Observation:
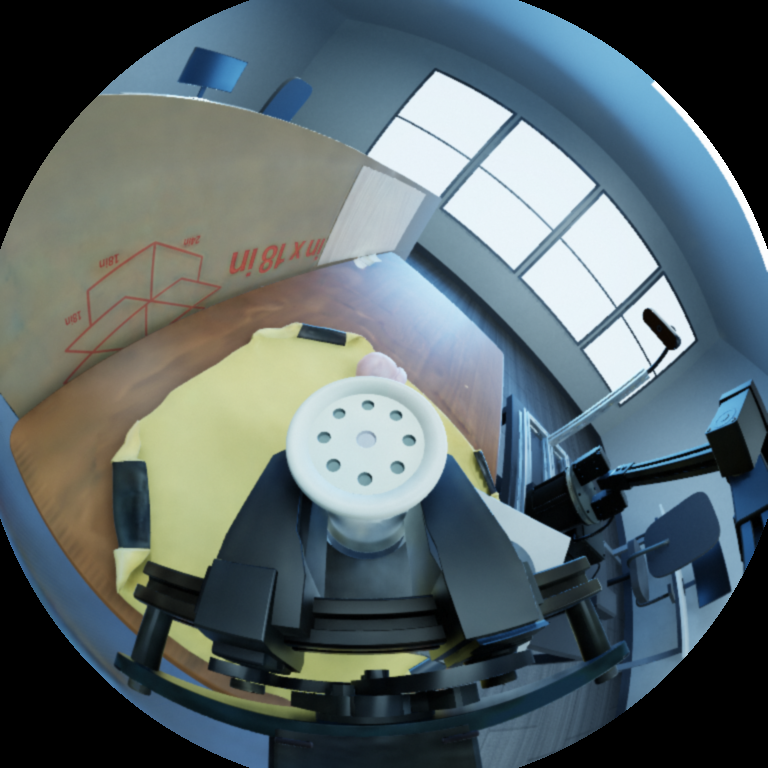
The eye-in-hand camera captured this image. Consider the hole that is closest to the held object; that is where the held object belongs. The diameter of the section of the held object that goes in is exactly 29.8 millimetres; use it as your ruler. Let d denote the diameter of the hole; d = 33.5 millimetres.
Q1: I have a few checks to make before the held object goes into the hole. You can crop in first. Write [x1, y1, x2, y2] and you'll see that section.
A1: [280, 390, 490, 600]
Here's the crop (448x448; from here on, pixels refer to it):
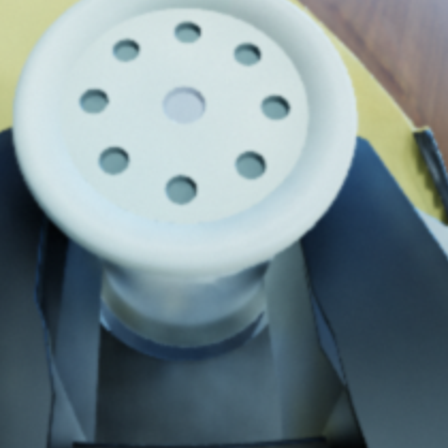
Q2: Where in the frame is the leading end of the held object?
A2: (186, 255)
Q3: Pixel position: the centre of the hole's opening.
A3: (184, 258)
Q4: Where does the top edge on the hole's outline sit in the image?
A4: (186, 163)
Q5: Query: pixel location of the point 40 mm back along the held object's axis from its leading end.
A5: (184, 146)
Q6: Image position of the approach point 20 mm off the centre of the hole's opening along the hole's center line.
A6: (186, 223)
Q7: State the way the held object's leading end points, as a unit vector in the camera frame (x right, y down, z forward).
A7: [-0.05, 0.66, 0.75]
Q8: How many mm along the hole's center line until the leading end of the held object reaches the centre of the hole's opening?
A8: Can't tell exactly when looking along the axis: about 0 to 3 mm. A look from the side would settle it.
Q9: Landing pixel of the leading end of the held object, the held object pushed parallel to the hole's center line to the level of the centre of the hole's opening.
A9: (186, 256)
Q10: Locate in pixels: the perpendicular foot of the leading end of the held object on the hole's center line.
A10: (184, 256)
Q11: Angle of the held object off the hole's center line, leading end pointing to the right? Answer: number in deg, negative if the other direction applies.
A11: 1
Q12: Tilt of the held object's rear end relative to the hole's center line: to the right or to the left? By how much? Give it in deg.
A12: Left, 1 degree
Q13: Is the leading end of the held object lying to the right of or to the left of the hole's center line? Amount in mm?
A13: 0 mm
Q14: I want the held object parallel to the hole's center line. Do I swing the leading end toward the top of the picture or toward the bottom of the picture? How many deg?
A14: Up, 2 degrees
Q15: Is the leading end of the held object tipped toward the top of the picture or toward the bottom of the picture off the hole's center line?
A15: Down
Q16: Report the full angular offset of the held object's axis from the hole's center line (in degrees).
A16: 2 degrees
